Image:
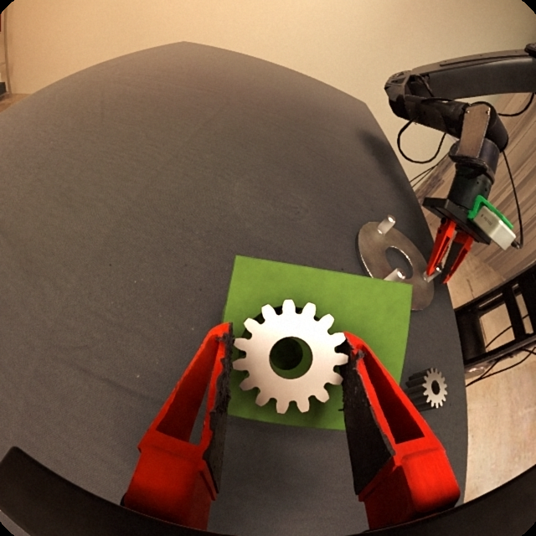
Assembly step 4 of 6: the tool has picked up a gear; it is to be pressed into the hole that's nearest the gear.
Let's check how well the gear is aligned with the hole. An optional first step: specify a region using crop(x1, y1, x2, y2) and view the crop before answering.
crop(220, 260, 380, 420)
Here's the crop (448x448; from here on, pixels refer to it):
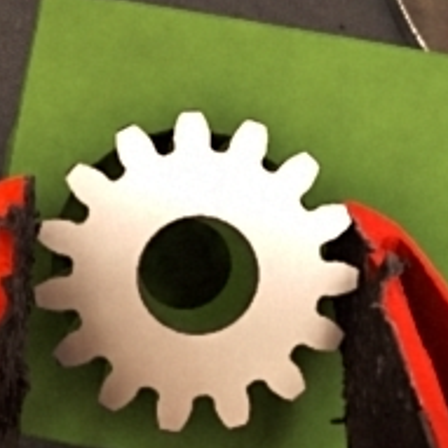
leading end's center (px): [185, 264]
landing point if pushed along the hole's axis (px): [184, 262]
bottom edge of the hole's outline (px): [183, 386]
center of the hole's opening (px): [183, 260]
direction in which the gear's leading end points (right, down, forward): [0.01, 0.28, 0.96]
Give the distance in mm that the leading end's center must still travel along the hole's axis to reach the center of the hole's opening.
Unclear when looking along the axis: probably 0 to 11 mm. A look from the side would help.
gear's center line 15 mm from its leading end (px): [192, 269]
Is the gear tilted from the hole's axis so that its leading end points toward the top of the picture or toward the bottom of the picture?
down
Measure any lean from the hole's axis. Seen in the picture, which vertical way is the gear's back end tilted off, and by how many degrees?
Up, 4°
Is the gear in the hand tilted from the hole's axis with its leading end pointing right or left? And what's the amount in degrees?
1 degree left
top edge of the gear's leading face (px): [184, 134]
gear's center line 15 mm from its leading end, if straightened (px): [189, 277]
